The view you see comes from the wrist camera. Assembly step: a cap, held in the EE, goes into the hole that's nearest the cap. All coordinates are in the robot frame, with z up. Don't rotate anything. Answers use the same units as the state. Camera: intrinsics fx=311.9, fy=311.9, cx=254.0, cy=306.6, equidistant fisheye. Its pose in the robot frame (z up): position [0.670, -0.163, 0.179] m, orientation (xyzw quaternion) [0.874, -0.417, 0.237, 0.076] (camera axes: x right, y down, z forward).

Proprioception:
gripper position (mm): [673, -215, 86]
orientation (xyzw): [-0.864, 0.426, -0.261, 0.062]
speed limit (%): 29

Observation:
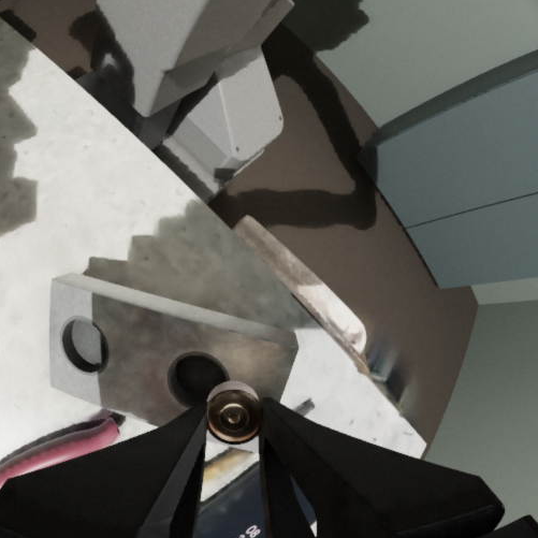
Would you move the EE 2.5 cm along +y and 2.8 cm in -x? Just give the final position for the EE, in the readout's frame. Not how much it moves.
[645, -190, 86]

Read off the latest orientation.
[-0.864, 0.426, -0.261, 0.062]
